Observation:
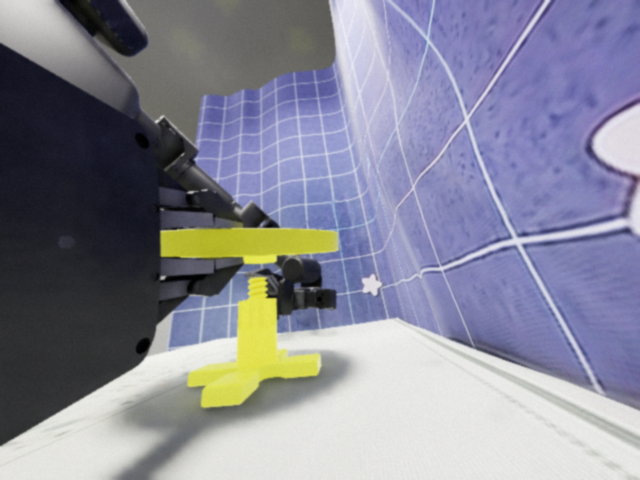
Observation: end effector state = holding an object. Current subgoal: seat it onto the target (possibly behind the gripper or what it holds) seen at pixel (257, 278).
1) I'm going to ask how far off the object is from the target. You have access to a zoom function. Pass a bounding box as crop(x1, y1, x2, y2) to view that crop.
crop(190, 210, 290, 310)
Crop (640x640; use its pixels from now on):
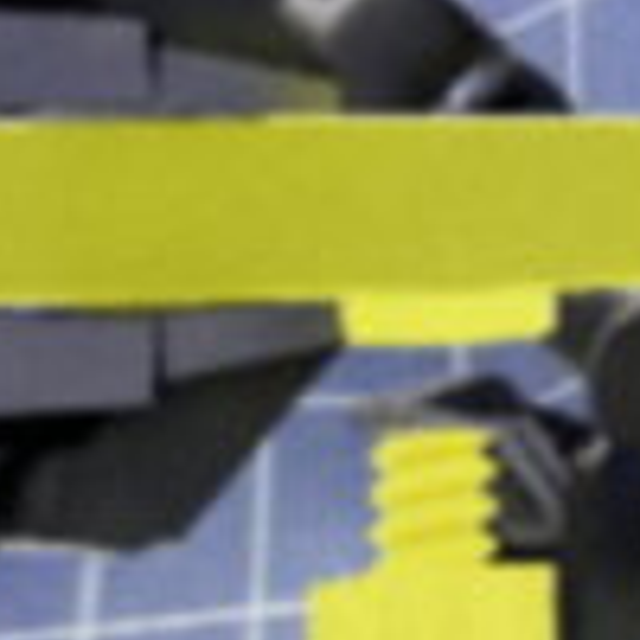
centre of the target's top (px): (434, 440)
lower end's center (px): (443, 334)
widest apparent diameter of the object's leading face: 227 px
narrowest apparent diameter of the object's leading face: 18 px
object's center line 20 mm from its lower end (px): (442, 229)
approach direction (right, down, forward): [0.11, 0.94, -0.33]
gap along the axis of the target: 20 mm
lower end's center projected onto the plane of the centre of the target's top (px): (443, 440)
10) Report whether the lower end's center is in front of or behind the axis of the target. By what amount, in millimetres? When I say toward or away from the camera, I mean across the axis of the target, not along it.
Can't tell exactly from this view: probably between 22 mm in front and 7 mm behind. A closer look or another angle would help.
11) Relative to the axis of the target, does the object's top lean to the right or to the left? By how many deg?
0.7° left
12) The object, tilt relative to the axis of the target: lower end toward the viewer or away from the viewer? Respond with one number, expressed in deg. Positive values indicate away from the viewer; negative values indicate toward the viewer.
19.0
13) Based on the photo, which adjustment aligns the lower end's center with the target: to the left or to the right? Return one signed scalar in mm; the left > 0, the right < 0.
2
